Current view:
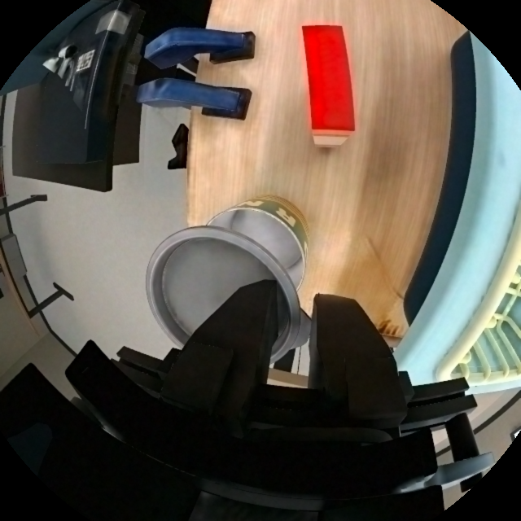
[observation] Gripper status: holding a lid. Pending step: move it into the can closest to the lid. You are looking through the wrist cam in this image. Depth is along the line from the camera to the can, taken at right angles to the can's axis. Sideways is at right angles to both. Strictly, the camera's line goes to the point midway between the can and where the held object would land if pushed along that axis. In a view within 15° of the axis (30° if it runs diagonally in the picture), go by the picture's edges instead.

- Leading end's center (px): (220, 301)
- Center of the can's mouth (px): (247, 264)
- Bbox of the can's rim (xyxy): [199, 209, 302, 308]
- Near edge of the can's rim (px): (278, 221)
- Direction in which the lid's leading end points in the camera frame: [0.21, -0.35, 0.91]
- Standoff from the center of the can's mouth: 37 mm
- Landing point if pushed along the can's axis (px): (247, 263)
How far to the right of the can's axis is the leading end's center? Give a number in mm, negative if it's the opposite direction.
0
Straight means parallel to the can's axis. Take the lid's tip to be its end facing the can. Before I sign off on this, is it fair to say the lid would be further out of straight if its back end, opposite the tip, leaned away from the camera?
No
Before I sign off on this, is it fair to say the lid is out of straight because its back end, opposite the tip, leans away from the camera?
No
